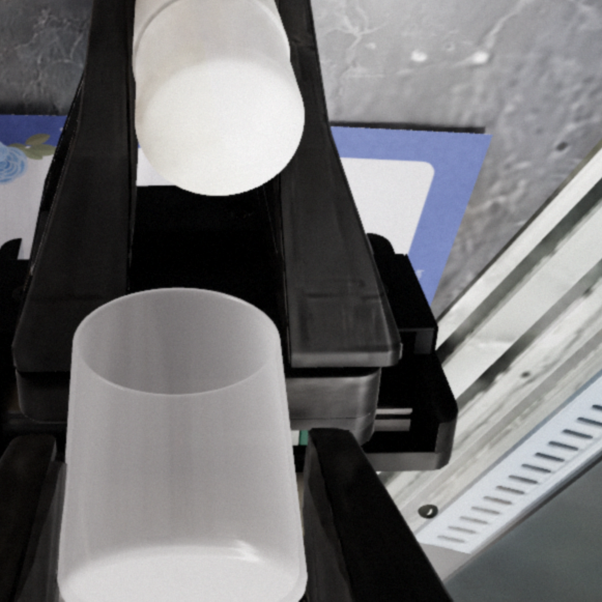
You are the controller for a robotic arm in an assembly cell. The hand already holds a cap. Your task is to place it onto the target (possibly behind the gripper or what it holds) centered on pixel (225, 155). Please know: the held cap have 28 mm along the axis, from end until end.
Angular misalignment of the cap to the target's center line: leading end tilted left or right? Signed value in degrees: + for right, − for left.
1

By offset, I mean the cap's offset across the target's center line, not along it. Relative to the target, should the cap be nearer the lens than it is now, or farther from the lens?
Nearer

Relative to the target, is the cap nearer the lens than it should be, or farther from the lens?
Farther

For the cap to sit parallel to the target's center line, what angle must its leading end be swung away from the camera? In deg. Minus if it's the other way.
7

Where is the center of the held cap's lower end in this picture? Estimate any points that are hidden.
(176, 346)

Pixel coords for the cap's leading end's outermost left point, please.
(73, 350)

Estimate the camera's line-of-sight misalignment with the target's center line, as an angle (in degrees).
41°

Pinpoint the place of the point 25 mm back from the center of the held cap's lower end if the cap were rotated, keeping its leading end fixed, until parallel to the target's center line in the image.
(183, 553)

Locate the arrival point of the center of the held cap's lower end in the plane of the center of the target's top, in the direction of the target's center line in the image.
(171, 223)
